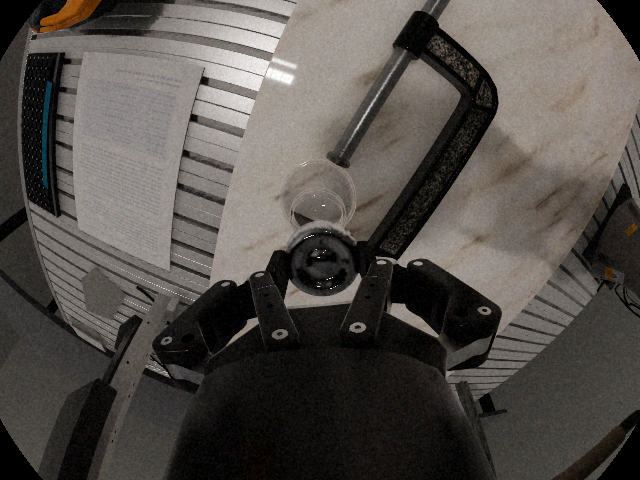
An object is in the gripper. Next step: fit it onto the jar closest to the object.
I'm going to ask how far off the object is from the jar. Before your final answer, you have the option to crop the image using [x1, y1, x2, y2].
[210, 150, 390, 330]
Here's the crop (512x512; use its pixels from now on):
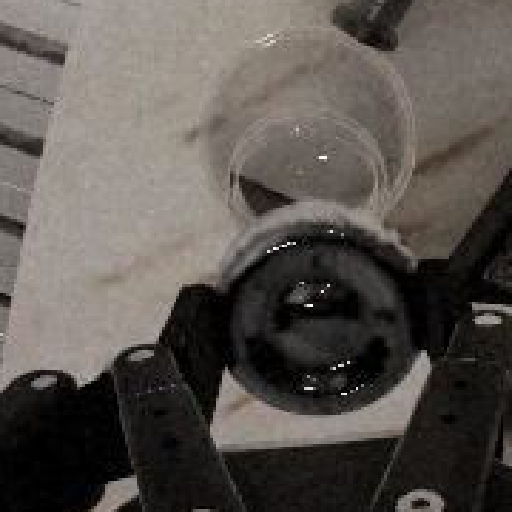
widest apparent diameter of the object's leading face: 210 px
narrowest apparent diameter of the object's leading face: 194 px
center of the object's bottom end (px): (319, 302)
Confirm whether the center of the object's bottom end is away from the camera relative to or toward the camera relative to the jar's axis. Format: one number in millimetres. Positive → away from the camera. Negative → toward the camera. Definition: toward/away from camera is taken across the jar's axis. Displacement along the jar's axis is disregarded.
+7.2
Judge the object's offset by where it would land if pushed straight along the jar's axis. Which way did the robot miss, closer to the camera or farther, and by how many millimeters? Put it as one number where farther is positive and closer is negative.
+7.2 mm
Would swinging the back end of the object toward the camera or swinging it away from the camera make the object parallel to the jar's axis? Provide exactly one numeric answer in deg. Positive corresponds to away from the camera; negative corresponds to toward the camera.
+13
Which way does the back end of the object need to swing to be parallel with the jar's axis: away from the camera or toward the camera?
away
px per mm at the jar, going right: 3.4
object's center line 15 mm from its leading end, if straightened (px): (319, 340)
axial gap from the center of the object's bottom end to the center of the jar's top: 40.6 mm
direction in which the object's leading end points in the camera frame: [0.01, -0.32, 0.95]
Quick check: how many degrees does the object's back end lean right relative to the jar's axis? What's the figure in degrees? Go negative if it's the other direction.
-1
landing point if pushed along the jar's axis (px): (317, 222)
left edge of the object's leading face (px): (214, 301)
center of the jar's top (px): (306, 200)
